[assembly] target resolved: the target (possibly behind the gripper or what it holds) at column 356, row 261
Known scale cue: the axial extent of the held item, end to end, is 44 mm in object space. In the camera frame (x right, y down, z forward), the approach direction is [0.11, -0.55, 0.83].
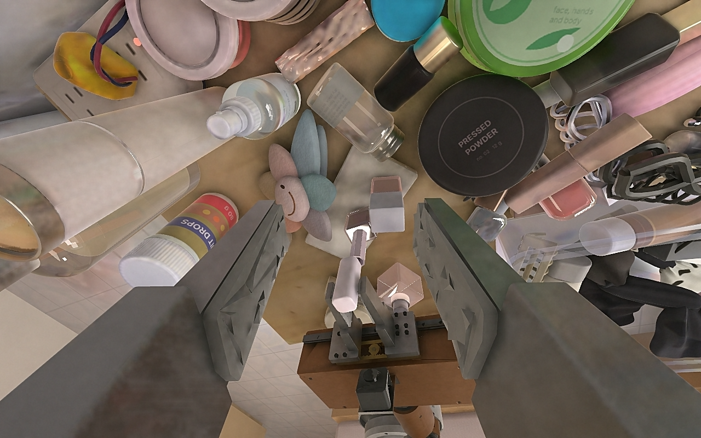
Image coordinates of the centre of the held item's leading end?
[350, 263]
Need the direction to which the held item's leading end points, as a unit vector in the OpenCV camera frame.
[0.11, -0.54, 0.84]
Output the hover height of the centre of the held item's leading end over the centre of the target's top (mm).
5 mm
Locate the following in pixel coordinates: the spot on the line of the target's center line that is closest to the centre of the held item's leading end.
[356, 266]
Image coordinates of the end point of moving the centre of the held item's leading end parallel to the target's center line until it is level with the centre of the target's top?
[351, 259]
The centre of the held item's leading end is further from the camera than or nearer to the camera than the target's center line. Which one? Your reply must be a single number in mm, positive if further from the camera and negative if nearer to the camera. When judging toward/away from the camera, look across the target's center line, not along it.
-2
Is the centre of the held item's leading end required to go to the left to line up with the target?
No
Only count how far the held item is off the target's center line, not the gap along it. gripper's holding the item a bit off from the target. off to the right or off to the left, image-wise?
to the left
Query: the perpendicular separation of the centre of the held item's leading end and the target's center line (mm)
5 mm
